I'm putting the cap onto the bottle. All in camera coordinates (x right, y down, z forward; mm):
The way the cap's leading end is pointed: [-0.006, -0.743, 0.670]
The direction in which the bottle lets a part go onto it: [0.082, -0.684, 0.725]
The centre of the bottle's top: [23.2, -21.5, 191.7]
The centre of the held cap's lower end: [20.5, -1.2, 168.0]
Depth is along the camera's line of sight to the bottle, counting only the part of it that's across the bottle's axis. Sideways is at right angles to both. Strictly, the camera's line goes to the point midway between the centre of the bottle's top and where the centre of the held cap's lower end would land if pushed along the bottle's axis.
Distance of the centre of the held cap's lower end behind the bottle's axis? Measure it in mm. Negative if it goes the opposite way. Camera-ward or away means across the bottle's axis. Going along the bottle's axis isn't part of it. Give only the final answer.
-1.6
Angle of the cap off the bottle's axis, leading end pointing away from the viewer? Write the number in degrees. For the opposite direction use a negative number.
-5
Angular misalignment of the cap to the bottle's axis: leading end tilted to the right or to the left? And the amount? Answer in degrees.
Left, 5°
